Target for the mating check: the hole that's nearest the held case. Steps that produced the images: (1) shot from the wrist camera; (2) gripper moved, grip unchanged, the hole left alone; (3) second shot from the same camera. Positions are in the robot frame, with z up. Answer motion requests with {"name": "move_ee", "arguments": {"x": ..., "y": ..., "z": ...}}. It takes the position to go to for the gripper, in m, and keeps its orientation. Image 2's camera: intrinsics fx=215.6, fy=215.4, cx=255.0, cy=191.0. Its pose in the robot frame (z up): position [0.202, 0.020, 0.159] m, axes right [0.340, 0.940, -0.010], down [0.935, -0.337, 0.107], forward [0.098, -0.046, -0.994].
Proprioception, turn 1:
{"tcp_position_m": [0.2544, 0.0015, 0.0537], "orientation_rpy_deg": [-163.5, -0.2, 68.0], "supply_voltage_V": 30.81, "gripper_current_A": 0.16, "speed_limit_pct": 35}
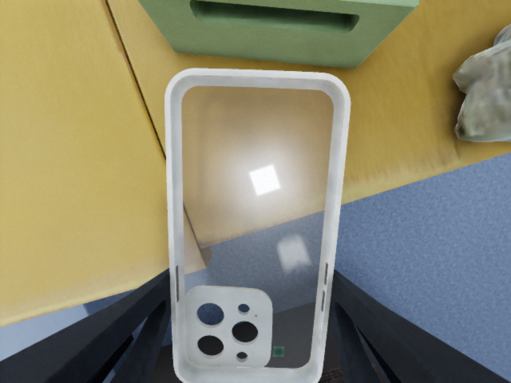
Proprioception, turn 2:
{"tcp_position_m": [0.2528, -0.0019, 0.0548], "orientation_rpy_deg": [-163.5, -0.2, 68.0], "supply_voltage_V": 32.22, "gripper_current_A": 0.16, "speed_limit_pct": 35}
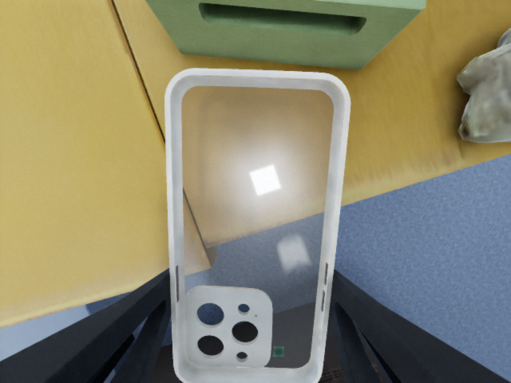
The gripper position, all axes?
[0.2528, -0.0019, 0.0548]

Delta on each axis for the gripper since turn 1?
[-0.0016, -0.0034, 0.0011]

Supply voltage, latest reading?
32.22 V
